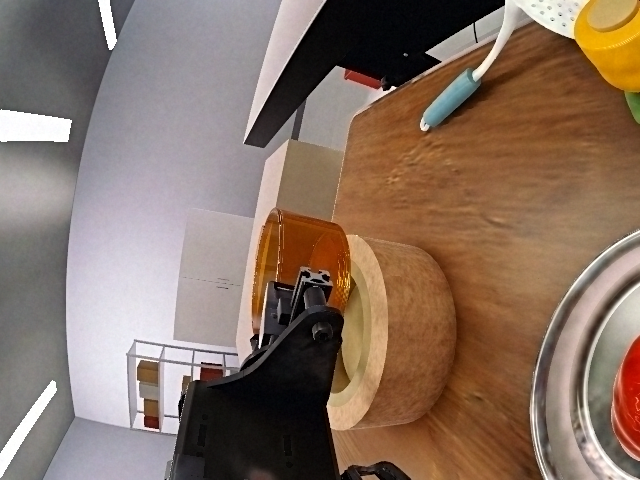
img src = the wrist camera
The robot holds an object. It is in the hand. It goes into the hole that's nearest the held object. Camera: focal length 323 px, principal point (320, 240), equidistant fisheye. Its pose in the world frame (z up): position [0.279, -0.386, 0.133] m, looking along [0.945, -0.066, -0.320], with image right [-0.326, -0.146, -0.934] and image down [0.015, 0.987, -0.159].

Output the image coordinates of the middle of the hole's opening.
(334, 331)
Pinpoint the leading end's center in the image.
(325, 283)
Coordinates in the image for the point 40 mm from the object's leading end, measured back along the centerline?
(263, 275)
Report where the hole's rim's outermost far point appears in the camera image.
(313, 326)
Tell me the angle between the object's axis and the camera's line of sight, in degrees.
70 deg
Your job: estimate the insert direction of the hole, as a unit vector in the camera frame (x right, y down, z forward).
[0.93, 0.16, 0.32]
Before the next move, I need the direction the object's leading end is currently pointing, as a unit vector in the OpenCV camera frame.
[0.94, 0.16, 0.31]
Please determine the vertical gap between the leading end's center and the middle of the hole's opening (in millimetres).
12.0 mm
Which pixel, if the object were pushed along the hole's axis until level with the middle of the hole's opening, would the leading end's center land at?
(342, 285)
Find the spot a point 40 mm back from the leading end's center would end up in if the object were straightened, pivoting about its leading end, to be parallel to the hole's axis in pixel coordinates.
(263, 275)
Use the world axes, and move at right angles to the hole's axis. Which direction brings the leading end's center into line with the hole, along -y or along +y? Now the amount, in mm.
+y, 31.9 mm
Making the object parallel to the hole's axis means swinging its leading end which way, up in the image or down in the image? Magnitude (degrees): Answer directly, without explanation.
0 deg
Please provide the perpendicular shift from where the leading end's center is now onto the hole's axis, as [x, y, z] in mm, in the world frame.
[1.4, 31.9, 0.0]
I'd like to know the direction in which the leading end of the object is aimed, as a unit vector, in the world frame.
[-0.01, 0.00, -1.00]
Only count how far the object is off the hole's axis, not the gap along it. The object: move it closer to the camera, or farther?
Farther
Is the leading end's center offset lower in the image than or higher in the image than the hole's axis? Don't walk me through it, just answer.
Higher
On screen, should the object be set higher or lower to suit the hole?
lower
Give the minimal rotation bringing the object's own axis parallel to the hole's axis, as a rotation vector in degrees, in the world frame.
[0, 0, 0]
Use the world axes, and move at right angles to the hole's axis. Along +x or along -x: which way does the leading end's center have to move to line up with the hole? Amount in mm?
+x, 1.4 mm
